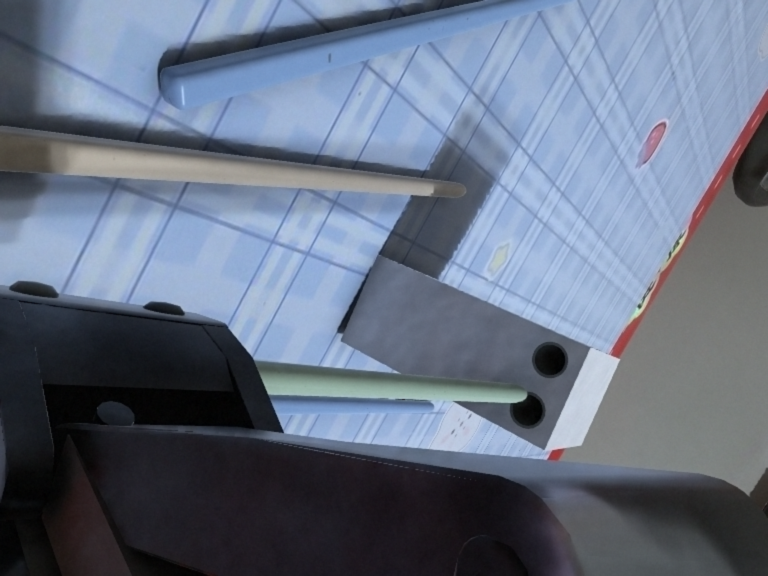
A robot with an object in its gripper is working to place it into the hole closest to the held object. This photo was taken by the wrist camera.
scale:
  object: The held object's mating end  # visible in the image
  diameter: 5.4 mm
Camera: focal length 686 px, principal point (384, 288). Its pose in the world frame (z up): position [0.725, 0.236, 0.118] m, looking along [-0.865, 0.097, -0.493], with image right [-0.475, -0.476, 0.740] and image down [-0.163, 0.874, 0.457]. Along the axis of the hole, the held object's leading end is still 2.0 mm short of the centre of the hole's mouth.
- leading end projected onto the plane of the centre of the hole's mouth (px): (527, 394)

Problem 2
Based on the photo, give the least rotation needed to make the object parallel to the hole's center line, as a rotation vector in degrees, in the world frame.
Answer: [0, -15, -9]
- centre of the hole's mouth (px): (527, 410)

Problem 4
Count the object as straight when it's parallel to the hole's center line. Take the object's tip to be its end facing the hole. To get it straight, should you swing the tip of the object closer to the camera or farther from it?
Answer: farther

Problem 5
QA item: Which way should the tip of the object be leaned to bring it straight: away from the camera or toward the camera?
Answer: The tip should be leaned 18° away from the camera.
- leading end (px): (525, 394)

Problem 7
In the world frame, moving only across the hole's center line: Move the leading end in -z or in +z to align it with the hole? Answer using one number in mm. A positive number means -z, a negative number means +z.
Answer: -2.2

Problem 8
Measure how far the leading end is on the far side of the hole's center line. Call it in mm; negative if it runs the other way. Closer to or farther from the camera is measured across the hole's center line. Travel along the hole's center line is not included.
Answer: 0.1

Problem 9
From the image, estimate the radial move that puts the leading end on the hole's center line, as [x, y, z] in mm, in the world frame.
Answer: [0.0, 3.8, 2.2]
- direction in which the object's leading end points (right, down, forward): [0.72, 0.14, 0.68]
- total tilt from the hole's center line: 18°
